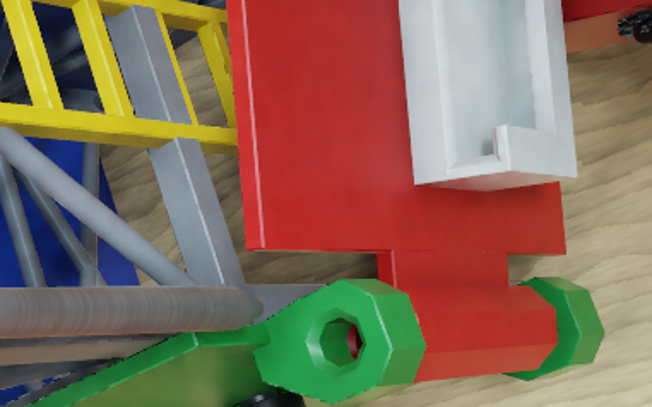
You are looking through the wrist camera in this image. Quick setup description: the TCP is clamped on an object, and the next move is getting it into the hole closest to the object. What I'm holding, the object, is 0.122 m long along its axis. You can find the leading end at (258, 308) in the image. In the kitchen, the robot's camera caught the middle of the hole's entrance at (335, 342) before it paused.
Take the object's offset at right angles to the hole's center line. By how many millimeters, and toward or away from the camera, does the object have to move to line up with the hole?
8 mm toward the camera.
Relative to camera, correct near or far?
Near
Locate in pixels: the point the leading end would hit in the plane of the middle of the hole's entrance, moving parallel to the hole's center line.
(284, 307)
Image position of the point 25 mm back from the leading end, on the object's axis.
(146, 310)
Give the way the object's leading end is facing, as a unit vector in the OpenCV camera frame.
[0.68, 0.01, 0.73]
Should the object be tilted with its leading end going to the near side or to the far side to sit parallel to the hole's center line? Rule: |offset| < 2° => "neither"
neither
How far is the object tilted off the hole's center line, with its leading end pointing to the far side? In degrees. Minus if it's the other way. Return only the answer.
-1
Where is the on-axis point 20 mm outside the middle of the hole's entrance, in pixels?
(254, 347)
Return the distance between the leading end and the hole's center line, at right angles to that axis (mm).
10
